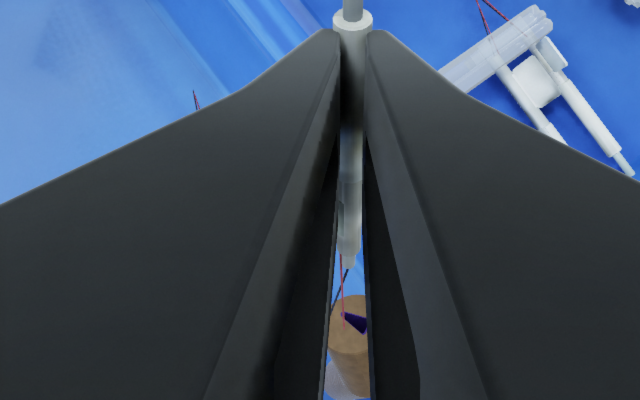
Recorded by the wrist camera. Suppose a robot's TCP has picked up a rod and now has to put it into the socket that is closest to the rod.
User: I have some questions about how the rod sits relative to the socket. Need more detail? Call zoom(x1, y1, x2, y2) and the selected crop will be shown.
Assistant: zoom(200, 180, 420, 400)
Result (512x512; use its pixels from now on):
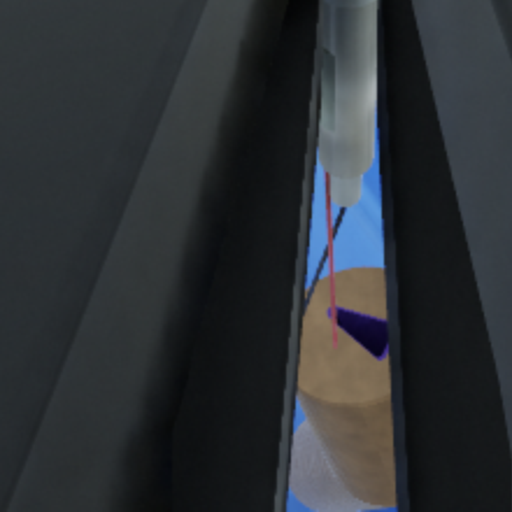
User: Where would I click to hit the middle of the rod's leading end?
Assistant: (315,339)
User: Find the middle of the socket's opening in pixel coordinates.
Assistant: (356,332)
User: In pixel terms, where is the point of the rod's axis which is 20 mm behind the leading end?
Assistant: (314,217)
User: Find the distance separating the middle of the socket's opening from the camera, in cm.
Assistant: 16.2 cm
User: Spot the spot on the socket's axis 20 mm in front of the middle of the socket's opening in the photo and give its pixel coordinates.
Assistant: (309,213)
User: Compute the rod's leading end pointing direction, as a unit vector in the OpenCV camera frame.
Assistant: [0.02, 0.64, 0.77]
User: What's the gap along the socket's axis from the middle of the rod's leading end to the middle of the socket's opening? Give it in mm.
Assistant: 9.8 mm
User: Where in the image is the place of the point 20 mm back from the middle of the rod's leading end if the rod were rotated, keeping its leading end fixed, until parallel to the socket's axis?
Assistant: (260,210)
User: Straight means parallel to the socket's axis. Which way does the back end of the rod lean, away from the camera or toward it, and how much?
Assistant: Toward the camera, 7 degrees.
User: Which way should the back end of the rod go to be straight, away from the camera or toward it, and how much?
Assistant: Away from the camera, 7 degrees.
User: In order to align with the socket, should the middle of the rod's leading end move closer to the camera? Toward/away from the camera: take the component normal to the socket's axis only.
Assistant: no
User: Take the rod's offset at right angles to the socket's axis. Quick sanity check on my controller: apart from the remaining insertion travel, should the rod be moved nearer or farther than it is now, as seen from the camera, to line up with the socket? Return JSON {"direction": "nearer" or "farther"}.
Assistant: {"direction": "farther"}
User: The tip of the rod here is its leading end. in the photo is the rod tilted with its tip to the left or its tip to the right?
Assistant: left
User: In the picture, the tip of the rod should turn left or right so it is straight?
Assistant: right
